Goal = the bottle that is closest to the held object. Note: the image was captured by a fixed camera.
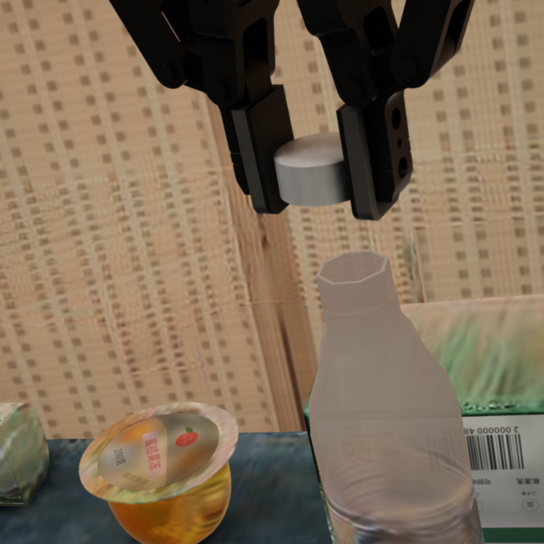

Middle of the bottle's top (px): [352, 266]
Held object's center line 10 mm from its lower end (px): [322, 158]
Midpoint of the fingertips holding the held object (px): [324, 187]
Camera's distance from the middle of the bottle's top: 38.0 cm

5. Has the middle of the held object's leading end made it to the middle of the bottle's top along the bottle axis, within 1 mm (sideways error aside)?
No
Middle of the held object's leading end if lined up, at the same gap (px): [335, 185]
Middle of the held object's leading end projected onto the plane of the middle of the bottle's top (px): [344, 269]

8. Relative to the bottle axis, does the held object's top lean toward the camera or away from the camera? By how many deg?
2° away

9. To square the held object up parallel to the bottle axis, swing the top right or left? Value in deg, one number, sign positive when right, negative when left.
-3

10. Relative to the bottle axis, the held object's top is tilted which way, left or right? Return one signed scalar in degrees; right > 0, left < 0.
+3

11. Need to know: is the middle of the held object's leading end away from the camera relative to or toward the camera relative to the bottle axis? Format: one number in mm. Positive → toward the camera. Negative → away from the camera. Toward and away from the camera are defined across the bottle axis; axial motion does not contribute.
+0.8

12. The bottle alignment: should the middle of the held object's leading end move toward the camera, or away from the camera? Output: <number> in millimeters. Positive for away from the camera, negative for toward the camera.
+0.8

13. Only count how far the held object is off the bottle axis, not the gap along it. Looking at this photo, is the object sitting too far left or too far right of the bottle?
It's sitting too far left.

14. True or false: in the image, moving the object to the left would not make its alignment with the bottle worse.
False
